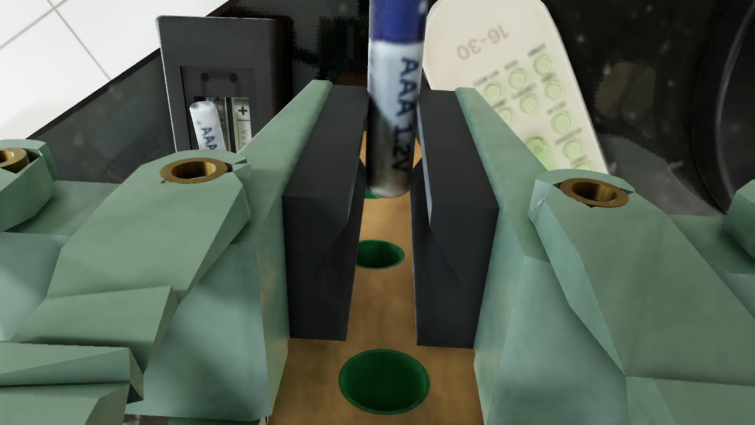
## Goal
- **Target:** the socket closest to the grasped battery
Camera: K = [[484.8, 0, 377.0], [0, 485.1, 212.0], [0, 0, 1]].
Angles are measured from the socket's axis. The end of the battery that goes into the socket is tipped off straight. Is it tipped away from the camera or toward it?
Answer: away

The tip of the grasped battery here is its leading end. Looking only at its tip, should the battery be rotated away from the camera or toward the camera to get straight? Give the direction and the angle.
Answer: Toward the camera, 12°

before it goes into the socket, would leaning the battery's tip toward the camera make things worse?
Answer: no

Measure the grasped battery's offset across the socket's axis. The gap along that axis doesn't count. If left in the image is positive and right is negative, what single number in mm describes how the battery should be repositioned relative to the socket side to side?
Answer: +2.4 mm
